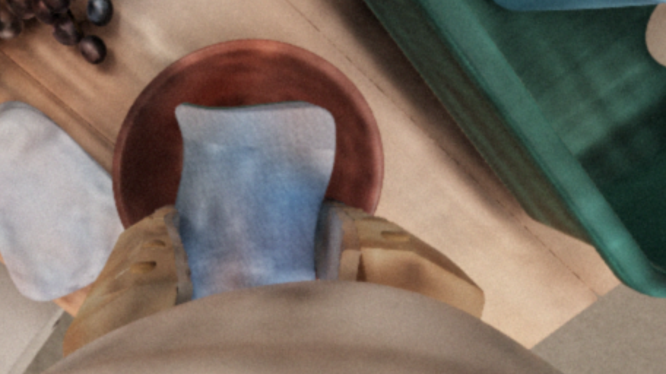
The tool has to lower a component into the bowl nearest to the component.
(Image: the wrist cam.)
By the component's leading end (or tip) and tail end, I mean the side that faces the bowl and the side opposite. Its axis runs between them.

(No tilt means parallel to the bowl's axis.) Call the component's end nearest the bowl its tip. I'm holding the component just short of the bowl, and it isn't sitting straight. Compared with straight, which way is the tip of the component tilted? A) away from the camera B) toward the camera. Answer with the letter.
B
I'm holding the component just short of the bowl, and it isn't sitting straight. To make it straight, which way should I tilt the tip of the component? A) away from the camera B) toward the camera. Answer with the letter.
A
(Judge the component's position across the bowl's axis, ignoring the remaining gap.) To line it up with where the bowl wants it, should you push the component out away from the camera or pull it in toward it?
Pull in
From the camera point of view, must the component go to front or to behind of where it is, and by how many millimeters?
To front, 15 mm
